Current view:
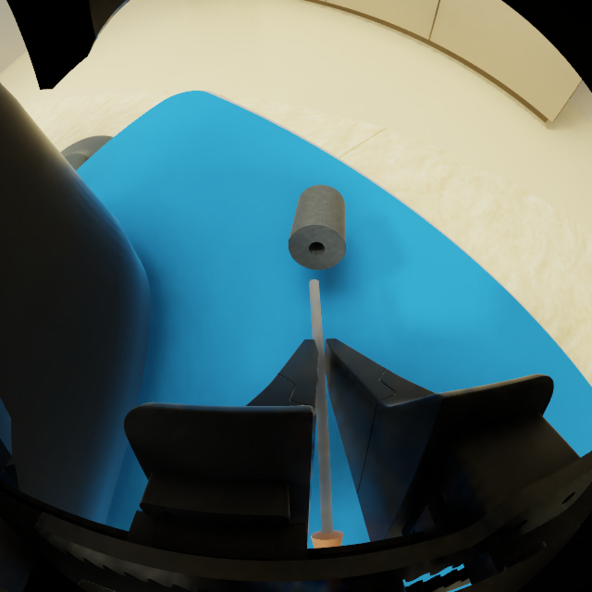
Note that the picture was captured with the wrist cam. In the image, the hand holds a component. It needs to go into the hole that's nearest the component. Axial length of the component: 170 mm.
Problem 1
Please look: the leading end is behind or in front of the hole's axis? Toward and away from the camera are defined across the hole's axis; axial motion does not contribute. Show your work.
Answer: Leading end at x=313, y=281, hole at x=316, y=248
Gap along the axis ≈ 17.6 mm
Pushed straight in, it lands at x=316, y=255
Its miss has a component of 7.1 px away from the viewer
Scale that way ≈ 1.65 px/mm
Offset = 7.1 / 1.65 = 4.3 mm
Final answer: behind

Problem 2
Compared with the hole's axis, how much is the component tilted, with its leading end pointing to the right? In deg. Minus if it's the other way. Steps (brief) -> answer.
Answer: Leading end at x=313, y=281
50 mm back along its center line: x=321, y=397
If it were straight, that would be at x=301, y=385
The difference has a component of 22.4 px to the right
At about 2.82 px/mm, that's 22.4 / 2.82 = 7.9 mm
Its rear end leans asin(7.9 / 50) = 9° that way, so its leading end points to the left
Final answer: -9

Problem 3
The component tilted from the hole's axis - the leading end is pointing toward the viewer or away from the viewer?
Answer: toward
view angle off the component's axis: 61°
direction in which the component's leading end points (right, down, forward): [-0.03, -0.89, 0.44]
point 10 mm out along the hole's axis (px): x=315, y=262
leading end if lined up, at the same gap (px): x=314, y=273
